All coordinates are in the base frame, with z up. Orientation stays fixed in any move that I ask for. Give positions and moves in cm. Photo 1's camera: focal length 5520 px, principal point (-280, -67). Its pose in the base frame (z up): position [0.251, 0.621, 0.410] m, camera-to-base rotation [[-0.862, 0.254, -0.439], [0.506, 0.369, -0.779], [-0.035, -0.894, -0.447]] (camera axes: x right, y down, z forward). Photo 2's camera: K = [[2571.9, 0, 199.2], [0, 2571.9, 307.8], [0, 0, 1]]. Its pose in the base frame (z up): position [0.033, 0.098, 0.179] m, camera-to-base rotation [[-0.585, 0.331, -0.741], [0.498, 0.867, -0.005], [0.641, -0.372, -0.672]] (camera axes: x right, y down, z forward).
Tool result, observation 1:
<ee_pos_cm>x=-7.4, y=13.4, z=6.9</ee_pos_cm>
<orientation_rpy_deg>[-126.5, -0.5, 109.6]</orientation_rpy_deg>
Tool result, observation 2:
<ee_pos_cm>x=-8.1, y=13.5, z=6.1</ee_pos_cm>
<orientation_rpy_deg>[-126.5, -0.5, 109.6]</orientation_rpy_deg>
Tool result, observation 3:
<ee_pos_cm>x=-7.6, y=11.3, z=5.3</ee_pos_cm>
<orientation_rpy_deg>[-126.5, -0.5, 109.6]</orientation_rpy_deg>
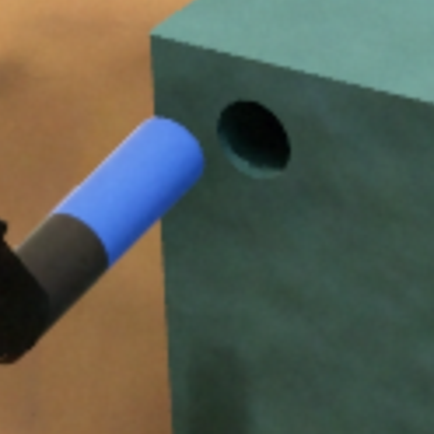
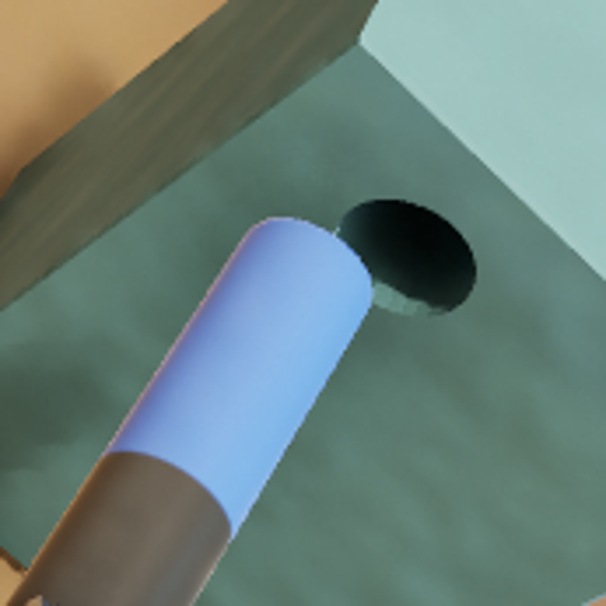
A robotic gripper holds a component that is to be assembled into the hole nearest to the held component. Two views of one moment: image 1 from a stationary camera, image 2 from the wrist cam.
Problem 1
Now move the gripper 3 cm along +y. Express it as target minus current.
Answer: x=0.0, y=3.0, z=0.0
